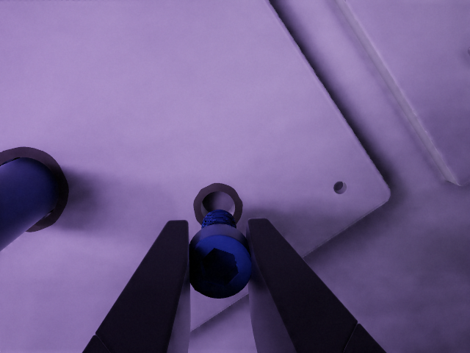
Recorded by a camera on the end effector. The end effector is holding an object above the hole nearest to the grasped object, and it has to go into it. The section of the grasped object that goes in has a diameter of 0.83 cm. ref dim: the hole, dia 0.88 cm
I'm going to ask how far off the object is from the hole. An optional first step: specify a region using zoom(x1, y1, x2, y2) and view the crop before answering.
zoom(140, 150, 260, 270)
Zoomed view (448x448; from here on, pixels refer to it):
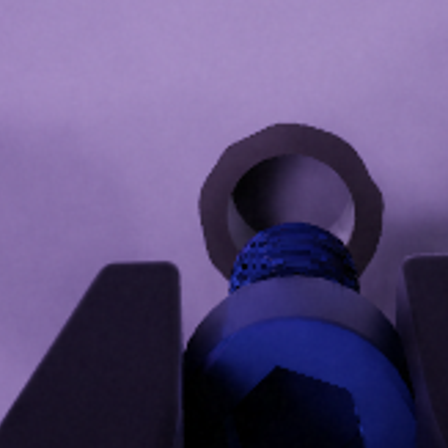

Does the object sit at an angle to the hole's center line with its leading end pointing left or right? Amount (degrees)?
0°

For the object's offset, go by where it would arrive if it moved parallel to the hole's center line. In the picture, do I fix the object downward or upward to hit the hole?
Fix it upward in the picture.

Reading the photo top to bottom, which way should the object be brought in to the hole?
Toward the top

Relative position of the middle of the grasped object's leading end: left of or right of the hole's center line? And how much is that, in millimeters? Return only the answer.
0.2 mm right

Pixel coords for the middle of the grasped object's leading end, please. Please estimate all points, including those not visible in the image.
[294, 280]

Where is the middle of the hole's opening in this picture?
[290, 216]

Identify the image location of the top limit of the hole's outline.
[290, 153]

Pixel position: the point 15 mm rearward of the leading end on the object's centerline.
[294, 350]

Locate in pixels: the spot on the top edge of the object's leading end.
[293, 218]

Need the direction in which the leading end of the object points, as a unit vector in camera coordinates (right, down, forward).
[-0.03, -0.17, 0.98]

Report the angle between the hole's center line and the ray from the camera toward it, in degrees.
14

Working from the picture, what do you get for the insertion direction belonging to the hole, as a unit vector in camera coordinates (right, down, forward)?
[-0.03, -0.18, 0.98]

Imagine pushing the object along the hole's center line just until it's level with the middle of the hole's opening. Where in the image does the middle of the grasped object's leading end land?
[293, 239]
